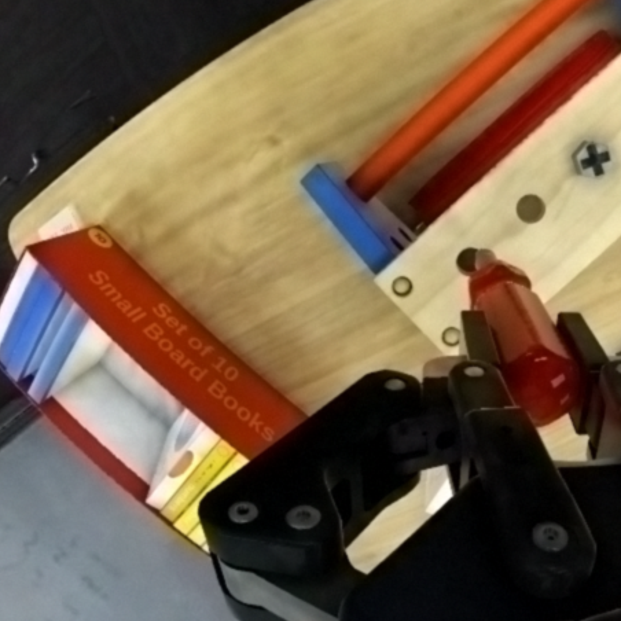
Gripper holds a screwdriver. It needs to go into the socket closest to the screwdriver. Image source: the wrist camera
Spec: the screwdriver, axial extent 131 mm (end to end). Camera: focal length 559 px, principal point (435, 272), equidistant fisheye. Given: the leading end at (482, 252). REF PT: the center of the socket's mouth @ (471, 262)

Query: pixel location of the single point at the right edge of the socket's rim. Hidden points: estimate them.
(485, 262)

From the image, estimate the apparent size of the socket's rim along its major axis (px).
29 px

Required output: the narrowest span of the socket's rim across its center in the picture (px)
28 px

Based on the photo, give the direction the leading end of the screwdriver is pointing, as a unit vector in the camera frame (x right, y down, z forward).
[-0.04, -0.31, 0.95]

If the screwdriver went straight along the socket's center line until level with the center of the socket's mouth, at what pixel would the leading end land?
(480, 246)

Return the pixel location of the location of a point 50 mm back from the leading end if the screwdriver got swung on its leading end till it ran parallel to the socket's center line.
(489, 277)

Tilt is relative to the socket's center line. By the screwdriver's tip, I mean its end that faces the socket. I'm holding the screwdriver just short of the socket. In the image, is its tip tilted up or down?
Up

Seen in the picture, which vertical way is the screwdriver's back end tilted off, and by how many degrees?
Down, 5°

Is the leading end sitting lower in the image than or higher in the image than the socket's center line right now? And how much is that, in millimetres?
higher, 8 mm

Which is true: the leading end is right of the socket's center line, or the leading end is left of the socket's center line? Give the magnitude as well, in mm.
right, 4 mm

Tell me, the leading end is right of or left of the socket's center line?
right

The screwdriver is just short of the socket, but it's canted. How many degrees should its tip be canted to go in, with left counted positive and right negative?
-3°

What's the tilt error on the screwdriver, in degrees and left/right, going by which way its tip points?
3° left

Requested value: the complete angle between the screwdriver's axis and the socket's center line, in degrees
6°
